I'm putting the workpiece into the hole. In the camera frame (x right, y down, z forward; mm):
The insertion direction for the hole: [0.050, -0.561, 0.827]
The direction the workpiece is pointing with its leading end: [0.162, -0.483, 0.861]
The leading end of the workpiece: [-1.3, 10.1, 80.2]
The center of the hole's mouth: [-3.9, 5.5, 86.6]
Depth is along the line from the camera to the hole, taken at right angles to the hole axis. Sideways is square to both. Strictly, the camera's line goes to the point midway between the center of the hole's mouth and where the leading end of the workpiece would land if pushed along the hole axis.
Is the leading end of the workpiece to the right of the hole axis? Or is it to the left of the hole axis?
Right
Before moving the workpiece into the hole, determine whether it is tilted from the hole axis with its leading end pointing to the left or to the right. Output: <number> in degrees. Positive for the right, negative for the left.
7
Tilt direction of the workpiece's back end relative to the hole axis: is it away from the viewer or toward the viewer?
Toward
